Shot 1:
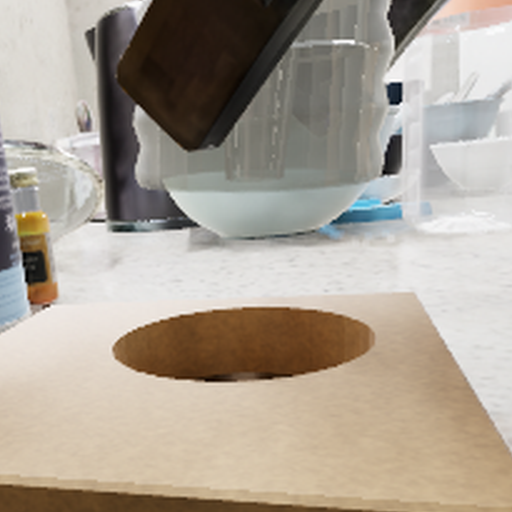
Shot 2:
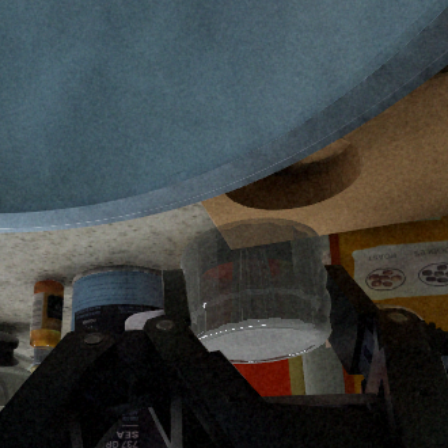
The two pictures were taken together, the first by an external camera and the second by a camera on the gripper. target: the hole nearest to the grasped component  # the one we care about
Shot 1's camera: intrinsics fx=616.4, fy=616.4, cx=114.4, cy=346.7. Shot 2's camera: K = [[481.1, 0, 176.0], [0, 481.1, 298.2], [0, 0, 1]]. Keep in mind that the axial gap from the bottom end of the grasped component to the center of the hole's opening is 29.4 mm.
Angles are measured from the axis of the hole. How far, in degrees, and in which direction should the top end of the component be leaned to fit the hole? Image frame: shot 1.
4° to the left

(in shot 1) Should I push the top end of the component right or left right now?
Left

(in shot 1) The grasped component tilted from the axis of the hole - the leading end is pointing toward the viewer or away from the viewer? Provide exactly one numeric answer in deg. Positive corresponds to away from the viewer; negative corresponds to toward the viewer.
3

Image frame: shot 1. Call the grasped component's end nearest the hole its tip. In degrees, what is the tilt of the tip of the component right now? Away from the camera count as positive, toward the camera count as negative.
+3°

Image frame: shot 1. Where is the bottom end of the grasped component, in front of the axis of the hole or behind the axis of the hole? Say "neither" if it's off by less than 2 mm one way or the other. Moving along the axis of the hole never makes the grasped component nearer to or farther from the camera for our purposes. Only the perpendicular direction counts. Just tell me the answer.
behind
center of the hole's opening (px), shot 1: (238, 337)
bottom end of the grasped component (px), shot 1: (253, 180)
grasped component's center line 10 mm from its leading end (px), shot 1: (254, 129)
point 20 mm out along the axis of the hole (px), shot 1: (233, 236)
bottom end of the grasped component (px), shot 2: (249, 254)
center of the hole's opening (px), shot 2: (289, 177)
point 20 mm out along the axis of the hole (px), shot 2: (294, 225)
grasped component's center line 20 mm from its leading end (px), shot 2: (255, 305)
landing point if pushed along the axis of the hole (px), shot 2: (244, 182)
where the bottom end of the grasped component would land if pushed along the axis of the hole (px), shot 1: (259, 316)

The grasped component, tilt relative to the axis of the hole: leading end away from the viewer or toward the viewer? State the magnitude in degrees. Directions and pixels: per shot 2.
4° away

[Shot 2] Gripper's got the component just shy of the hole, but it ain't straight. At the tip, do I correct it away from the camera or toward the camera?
Toward
